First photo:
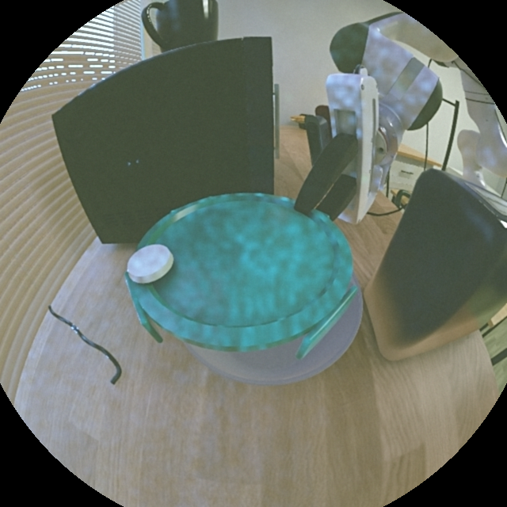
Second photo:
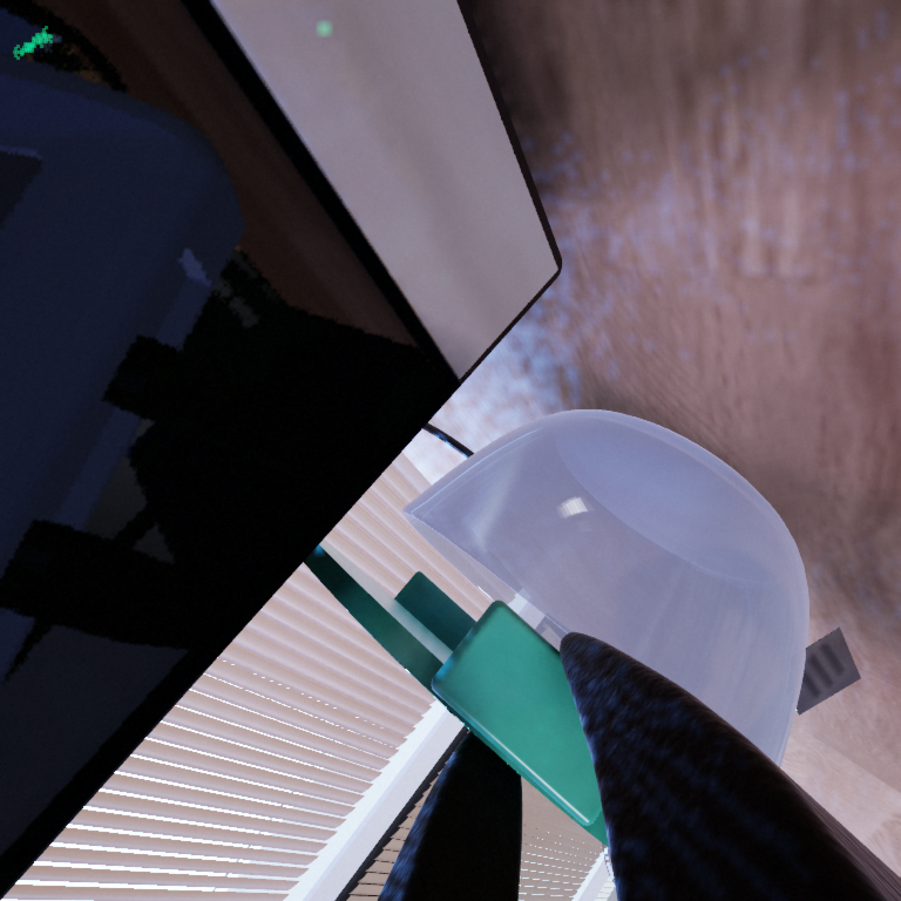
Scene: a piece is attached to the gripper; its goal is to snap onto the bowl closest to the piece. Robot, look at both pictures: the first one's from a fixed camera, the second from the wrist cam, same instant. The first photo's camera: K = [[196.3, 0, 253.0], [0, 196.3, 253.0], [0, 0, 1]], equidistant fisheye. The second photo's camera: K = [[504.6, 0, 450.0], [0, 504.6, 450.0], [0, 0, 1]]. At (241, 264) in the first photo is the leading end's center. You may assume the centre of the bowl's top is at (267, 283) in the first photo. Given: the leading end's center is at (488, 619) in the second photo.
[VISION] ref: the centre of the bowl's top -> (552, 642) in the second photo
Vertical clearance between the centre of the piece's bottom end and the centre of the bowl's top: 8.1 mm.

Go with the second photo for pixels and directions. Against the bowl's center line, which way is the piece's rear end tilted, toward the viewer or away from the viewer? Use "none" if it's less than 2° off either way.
toward
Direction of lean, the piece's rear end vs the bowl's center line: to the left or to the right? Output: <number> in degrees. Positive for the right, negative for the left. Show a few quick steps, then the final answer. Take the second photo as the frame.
Leading end at (488, 619)
30 mm back along its center line: (433, 690)
If it were straight, that would be at (433, 689)
The difference has a component of 0.3 px to the right
At about 3.05 px/mm, that's 0.3 / 3.05 = 0.1 mm
Its rear end leans asin(0.1 / 30) = 0° that way
Answer: 0
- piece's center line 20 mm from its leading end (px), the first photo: (239, 242)
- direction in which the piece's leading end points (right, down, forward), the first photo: [0.01, 0.76, 0.65]
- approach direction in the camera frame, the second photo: [0.64, -0.74, 0.21]
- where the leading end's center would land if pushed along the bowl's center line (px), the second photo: (502, 600)
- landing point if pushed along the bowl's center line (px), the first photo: (242, 272)
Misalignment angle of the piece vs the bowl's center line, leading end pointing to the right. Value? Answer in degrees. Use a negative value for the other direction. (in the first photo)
-2
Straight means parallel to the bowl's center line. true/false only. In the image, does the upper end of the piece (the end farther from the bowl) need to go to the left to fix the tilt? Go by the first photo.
true
